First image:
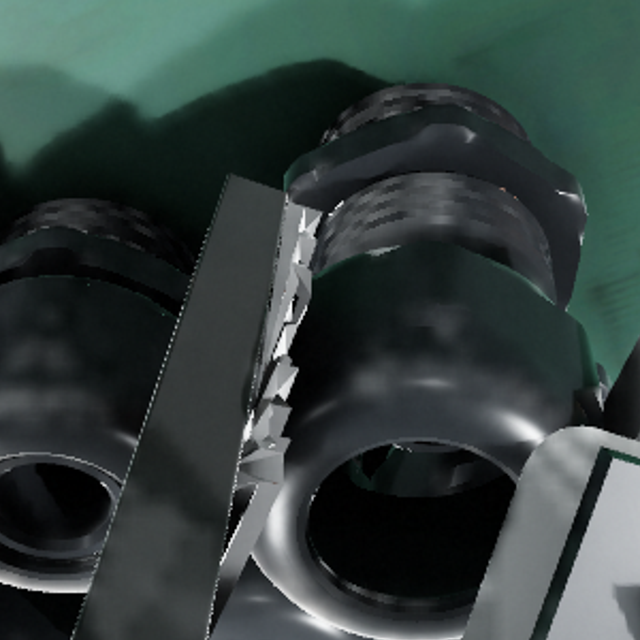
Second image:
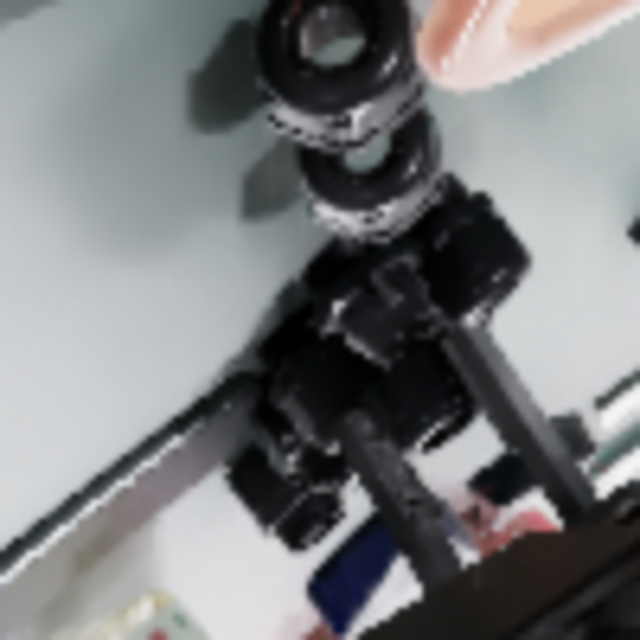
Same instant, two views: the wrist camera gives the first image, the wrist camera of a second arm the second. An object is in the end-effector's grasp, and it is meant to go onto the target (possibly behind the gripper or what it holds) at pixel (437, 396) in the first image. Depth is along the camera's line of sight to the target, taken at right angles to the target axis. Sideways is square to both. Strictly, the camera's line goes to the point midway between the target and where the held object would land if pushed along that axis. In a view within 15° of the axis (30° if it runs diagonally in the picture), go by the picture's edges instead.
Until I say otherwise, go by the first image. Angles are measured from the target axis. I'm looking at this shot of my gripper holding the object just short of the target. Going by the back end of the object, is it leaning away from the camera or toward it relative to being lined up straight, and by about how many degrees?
Toward the camera, 9°
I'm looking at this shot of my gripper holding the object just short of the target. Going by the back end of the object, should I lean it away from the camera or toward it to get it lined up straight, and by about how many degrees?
Away from the camera, 9°
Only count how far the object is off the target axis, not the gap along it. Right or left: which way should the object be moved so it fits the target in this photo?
right
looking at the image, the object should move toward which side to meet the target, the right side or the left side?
the right side
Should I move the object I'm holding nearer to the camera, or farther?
I should move it farther.
